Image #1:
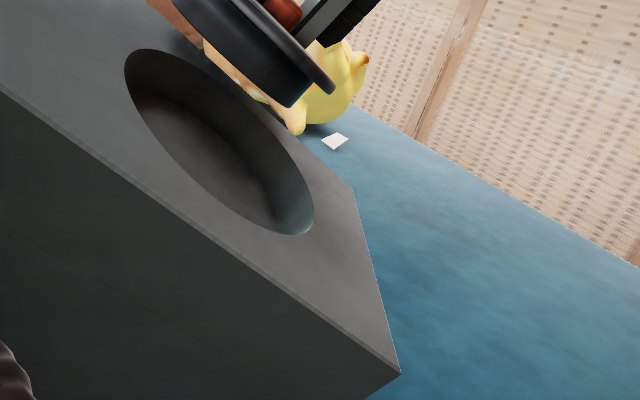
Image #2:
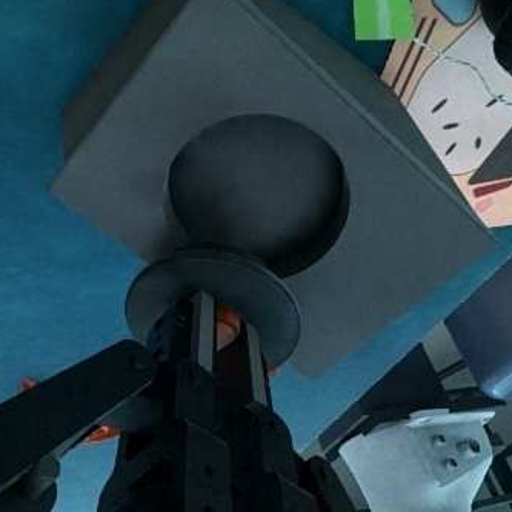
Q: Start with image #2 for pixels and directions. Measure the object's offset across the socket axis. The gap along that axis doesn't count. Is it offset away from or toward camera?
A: Away

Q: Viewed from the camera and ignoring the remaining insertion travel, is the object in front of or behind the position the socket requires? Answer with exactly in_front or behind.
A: behind

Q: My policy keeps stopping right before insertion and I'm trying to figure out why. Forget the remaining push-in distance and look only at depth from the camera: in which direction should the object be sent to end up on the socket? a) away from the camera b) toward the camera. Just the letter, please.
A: b

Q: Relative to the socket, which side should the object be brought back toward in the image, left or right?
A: Right

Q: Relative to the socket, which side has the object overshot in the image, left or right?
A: Left

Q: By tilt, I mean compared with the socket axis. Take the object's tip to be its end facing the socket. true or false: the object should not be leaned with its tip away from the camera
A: false

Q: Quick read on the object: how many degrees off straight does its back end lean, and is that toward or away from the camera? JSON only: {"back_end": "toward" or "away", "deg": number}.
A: {"back_end": "away", "deg": 8}

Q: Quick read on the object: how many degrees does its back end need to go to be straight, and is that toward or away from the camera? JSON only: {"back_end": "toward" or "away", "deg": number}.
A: {"back_end": "toward", "deg": 8}

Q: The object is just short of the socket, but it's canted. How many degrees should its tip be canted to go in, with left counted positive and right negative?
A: +5°

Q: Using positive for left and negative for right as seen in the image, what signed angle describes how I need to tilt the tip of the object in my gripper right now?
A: 5°

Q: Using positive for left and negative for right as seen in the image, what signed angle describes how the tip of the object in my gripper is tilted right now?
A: -5°
